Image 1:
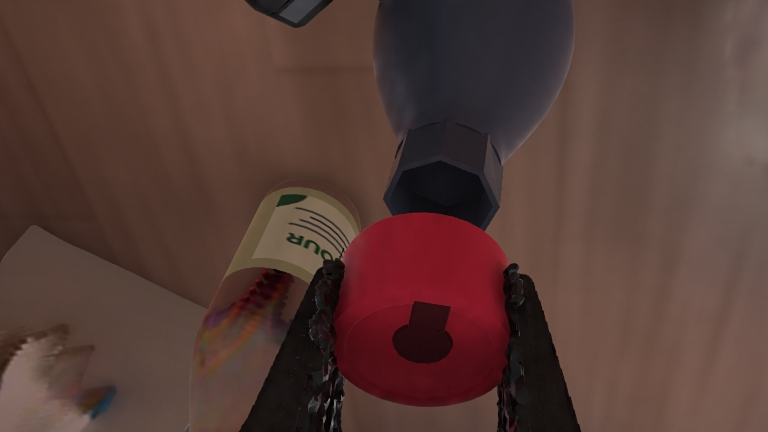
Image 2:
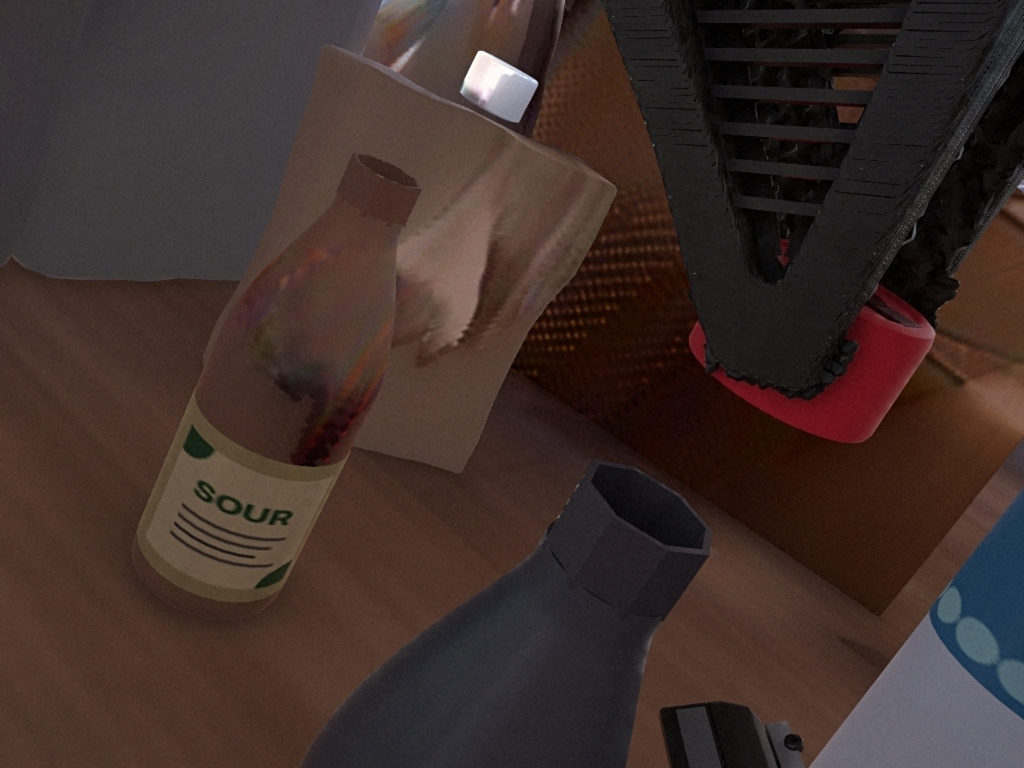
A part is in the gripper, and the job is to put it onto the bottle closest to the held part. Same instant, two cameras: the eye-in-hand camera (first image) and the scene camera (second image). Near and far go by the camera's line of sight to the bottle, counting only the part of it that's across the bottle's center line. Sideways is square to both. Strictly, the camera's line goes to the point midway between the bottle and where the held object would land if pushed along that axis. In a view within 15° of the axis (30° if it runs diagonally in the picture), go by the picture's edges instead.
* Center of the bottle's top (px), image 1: [440, 203]
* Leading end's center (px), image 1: [425, 275]
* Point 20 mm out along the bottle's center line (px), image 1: [428, 263]
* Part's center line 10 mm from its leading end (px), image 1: [422, 315]
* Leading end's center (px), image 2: [777, 384]
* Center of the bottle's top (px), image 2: [649, 505]
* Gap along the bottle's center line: 31 mm
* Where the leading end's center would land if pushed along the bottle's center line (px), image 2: [678, 532]
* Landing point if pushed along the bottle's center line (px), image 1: [444, 178]

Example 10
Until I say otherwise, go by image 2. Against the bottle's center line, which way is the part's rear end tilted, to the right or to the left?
Left

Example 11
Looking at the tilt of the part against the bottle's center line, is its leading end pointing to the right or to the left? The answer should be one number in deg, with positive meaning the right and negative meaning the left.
2

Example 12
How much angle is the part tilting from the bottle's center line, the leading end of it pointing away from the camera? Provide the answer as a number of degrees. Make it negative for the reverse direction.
4

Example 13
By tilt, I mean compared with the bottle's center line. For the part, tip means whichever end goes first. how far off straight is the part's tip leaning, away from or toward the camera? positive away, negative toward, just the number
+4°

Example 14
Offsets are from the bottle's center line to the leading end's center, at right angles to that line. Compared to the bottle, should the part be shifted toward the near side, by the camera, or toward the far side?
Toward the far side, 3 mm.
